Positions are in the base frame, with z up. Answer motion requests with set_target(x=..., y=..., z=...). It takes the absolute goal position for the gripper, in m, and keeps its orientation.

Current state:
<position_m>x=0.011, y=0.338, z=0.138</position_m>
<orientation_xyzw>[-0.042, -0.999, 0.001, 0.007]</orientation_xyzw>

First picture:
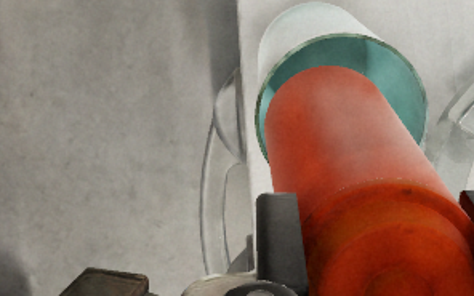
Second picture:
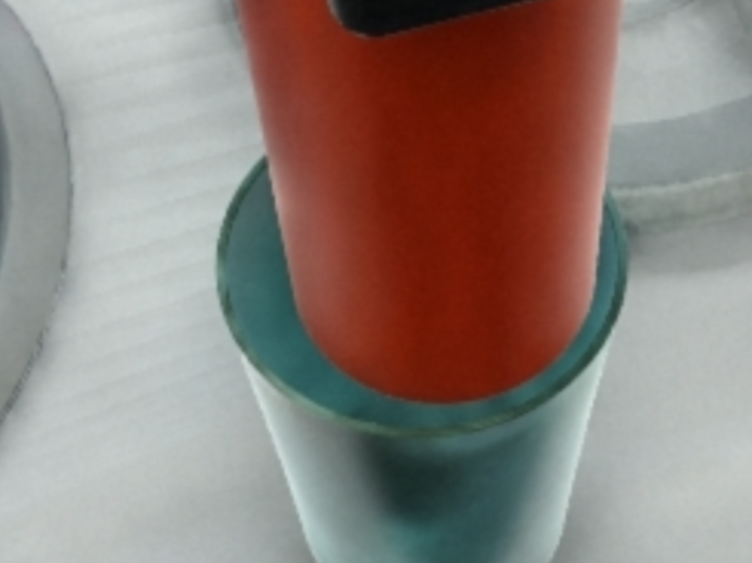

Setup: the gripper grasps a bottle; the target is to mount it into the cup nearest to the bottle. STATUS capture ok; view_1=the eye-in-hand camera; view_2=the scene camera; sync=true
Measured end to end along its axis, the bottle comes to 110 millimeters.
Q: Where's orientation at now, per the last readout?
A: [-0.042, -0.999, 0.001, 0.007]
